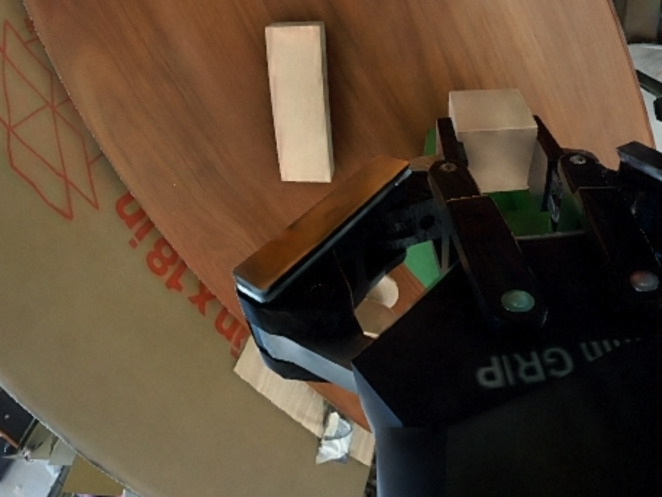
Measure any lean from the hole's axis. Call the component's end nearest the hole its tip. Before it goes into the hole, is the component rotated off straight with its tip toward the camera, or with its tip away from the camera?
It's rotated with its tip away from the camera.

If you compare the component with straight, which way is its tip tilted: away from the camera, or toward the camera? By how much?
Away from the camera, 10 degrees

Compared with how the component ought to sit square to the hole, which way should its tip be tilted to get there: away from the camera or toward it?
Toward it

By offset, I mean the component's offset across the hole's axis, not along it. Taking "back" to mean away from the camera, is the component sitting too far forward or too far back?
too far forward

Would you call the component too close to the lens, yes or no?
Yes
